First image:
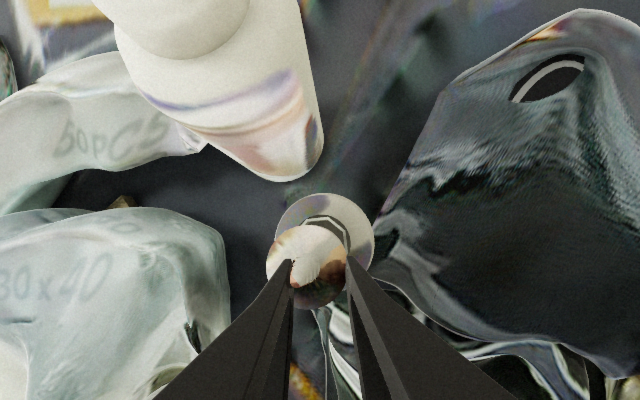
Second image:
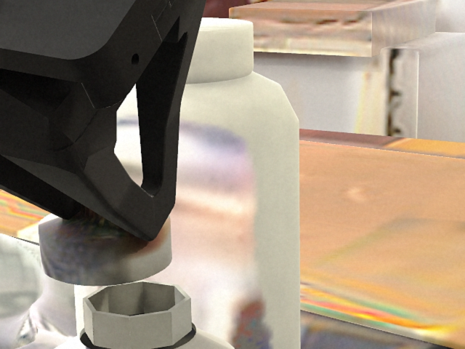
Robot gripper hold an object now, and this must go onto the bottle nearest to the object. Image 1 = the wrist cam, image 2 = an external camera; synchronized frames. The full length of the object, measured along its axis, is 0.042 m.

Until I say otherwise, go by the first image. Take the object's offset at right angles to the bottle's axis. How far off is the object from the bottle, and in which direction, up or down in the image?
8.0 mm down

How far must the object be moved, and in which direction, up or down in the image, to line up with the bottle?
8.0 mm up

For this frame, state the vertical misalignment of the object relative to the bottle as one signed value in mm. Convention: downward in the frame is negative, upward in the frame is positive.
-8.0 mm

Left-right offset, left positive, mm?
3.9 mm

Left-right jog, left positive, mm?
-3.9 mm

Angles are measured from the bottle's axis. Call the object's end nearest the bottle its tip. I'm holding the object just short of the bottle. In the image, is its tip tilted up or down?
Up

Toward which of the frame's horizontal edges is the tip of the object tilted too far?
Toward the top edge

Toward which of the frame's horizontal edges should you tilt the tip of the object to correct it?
Toward the bottom edge
